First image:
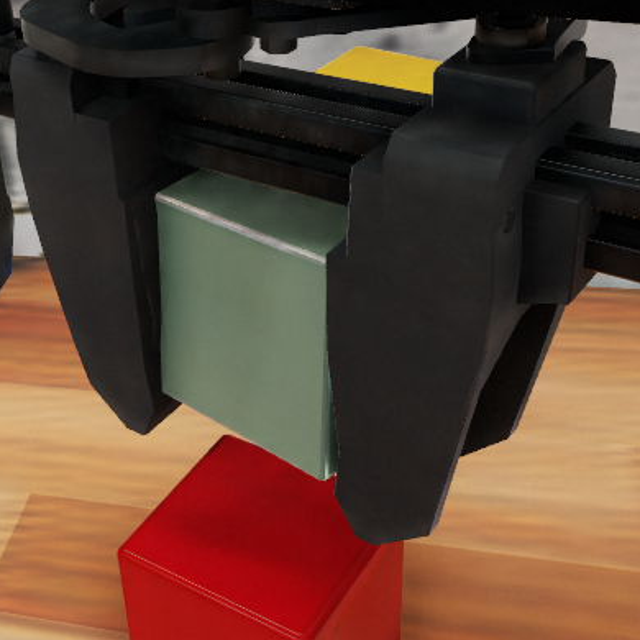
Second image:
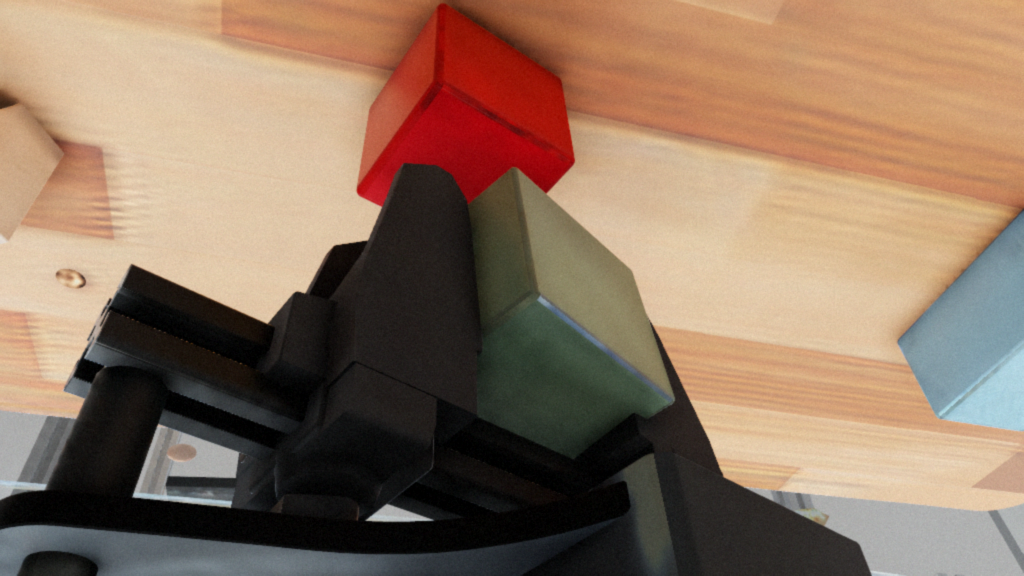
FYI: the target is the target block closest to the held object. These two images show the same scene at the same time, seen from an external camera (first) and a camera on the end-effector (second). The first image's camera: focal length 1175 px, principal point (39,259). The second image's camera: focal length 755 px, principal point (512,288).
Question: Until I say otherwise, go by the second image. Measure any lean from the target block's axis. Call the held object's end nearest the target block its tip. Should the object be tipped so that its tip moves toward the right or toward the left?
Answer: Its tip should move toward the right.
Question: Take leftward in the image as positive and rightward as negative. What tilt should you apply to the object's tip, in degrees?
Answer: -3°
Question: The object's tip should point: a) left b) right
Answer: b
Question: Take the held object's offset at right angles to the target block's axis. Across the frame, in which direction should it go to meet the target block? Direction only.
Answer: left
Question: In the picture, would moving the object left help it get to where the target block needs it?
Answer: Yes
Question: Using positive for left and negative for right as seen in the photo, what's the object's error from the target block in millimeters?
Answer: -7.1 mm
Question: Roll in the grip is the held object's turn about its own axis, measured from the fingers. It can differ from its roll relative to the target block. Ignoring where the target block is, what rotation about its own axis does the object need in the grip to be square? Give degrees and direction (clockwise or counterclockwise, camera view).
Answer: 8° counterclockwise
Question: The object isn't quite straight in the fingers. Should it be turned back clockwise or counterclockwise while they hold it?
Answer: It should be turned back counterclockwise, 8 degrees.
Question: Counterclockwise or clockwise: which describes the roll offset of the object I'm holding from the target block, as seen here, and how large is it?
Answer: Clockwise, 12°.
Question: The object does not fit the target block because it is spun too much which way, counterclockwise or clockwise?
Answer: clockwise
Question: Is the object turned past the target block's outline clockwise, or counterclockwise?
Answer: clockwise
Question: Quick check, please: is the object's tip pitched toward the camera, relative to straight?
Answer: No
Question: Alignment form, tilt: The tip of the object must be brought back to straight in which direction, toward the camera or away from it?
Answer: The tip must be brought back 5° toward the camera.
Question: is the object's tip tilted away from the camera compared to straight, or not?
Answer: yes
